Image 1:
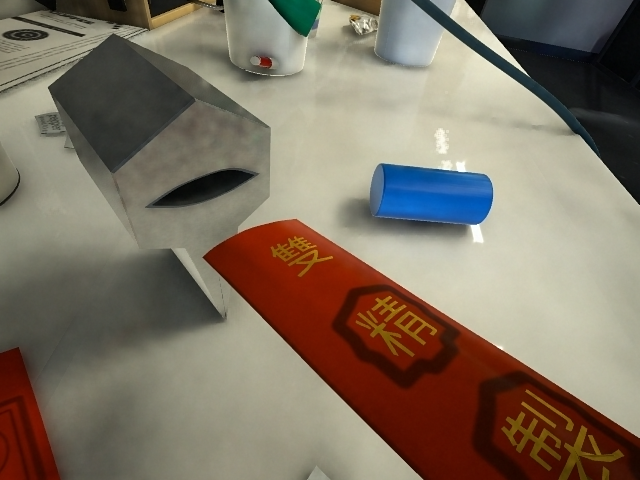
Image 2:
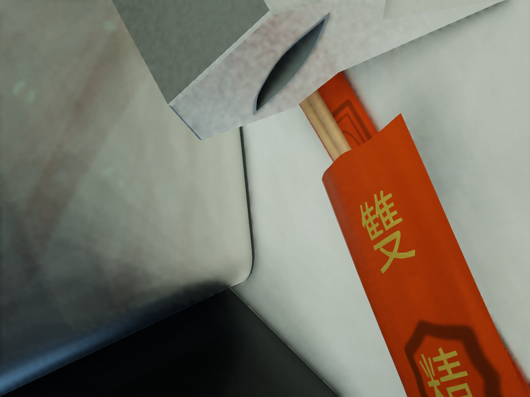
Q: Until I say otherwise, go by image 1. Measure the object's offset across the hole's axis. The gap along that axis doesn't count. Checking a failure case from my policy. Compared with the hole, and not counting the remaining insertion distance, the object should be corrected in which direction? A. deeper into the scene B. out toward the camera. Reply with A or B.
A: B
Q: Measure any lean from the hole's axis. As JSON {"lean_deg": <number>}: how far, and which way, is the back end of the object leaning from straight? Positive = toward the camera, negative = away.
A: {"lean_deg": 9}
